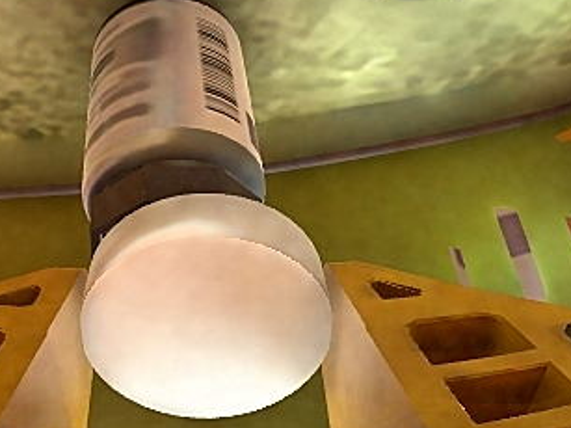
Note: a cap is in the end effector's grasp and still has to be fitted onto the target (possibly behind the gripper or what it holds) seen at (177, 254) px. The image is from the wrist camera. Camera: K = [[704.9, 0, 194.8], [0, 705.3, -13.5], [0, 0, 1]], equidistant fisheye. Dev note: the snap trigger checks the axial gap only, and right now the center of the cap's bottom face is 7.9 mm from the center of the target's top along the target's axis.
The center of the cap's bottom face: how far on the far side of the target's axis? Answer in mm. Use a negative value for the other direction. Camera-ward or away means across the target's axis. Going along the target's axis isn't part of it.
-1.9

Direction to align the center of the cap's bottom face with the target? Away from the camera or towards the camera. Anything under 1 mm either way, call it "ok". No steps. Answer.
away

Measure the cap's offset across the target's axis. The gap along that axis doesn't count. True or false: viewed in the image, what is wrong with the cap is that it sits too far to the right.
True

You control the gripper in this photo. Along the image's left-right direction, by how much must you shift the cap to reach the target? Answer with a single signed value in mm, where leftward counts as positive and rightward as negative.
+3.8 mm

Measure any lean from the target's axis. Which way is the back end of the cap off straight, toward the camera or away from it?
Toward the camera, by 19°.

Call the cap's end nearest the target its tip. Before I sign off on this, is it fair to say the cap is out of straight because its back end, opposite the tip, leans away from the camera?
No

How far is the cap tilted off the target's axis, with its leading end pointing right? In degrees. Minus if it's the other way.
3

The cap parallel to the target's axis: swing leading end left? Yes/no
yes
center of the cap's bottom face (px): (205, 289)
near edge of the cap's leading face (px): (202, 191)
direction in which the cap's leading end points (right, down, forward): [0.01, -0.25, 0.97]
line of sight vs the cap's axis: 39°
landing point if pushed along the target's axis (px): (202, 245)
